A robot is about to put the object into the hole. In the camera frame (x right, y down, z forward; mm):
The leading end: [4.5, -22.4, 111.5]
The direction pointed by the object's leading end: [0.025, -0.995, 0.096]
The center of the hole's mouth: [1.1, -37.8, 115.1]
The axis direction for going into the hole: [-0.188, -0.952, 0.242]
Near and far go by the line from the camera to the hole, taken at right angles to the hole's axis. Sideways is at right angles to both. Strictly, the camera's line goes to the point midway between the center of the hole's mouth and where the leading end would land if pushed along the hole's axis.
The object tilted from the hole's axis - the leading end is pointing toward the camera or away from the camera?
toward
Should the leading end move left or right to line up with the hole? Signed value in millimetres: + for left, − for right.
0.3
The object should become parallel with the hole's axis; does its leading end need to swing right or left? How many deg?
left, 13°
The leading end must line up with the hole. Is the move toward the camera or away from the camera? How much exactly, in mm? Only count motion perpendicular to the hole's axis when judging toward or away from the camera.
toward, 0.4 mm
